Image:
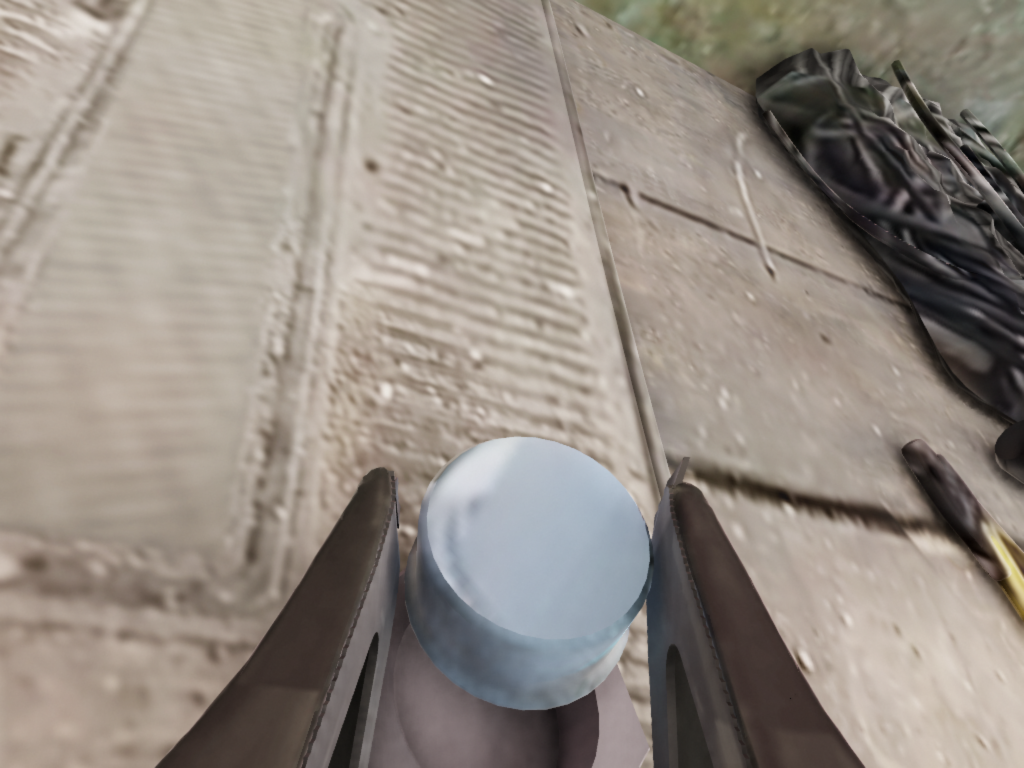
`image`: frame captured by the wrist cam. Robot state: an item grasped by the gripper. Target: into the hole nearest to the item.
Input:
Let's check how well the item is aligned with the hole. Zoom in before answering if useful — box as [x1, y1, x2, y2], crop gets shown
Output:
[290, 348, 710, 768]
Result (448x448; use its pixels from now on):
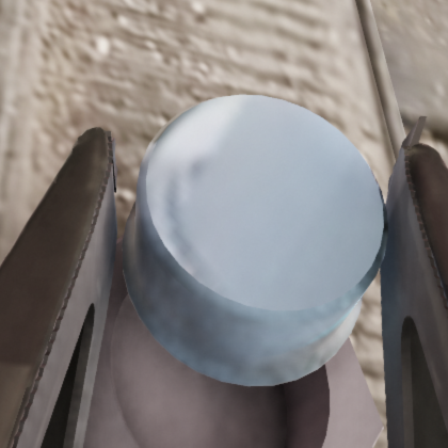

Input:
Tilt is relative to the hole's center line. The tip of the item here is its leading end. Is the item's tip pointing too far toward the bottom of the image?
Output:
Yes

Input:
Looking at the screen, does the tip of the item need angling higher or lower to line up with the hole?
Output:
Higher

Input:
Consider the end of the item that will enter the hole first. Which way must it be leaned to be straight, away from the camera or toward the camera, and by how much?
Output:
Toward the camera, 14.2°

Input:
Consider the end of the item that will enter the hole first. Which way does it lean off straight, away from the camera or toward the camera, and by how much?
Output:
Away from the camera, 14.2°

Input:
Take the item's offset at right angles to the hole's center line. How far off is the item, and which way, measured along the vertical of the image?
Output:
10.5 mm toward the top

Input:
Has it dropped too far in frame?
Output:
No
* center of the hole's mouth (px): (225, 369)
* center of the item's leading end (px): (243, 261)
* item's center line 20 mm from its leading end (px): (275, 193)
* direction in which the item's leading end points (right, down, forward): [-0.19, 0.63, 0.76]
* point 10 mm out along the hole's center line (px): (259, 347)
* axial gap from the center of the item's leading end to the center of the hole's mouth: 13.6 mm
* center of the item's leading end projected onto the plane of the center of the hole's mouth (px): (200, 295)
